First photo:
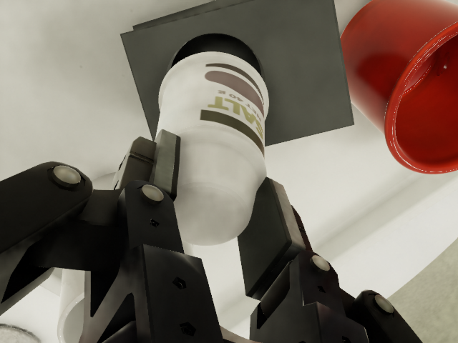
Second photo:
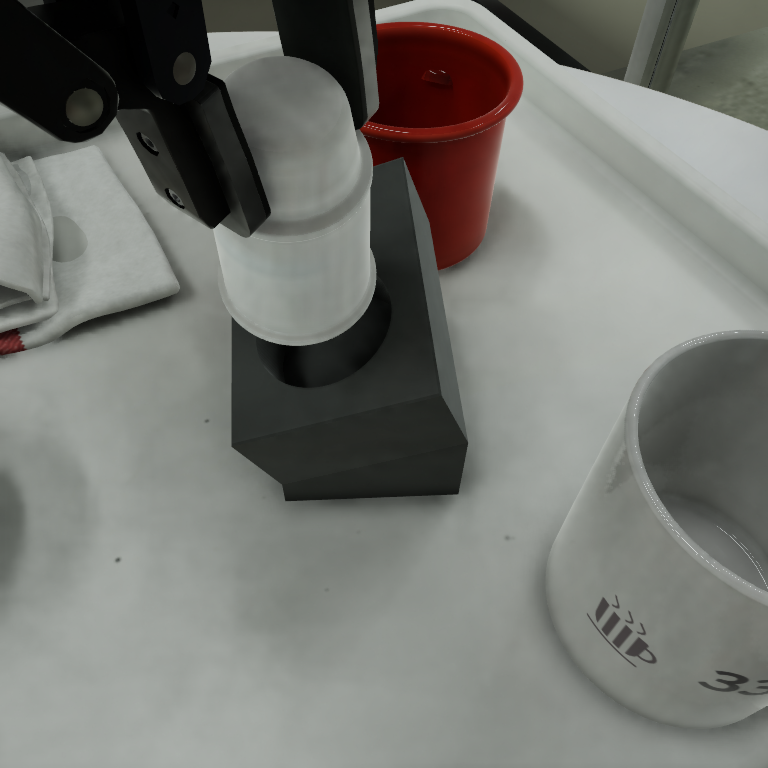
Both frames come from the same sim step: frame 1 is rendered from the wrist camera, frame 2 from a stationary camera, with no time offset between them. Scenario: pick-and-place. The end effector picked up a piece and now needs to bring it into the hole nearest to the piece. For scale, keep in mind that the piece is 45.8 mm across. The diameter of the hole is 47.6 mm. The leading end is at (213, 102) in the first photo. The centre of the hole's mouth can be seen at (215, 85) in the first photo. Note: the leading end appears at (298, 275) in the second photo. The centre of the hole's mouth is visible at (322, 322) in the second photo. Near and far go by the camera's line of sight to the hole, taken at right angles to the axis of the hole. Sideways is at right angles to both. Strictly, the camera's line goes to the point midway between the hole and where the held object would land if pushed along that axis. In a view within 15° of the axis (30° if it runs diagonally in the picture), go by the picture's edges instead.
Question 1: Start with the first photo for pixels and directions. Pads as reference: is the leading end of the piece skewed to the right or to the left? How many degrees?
0 deg
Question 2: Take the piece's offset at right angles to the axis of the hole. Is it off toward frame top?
No
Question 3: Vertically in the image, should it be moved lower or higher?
Higher
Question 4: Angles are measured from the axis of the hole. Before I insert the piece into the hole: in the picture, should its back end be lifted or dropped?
Lifted
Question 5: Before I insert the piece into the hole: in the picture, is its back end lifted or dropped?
Dropped
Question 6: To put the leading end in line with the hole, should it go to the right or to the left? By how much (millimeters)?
Right, 0.5 mm
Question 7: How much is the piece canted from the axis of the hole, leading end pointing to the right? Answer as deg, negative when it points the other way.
2
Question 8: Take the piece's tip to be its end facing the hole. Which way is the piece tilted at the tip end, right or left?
Right
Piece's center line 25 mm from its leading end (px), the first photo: (211, 136)
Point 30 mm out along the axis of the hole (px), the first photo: (215, 94)
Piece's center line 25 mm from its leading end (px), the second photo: (292, 226)
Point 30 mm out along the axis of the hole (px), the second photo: (282, 269)
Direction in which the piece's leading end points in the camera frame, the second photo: [-0.06, 0.38, 0.92]
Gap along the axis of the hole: 27.0 mm
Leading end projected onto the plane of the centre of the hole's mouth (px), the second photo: (332, 323)
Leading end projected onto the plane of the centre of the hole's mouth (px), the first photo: (214, 93)
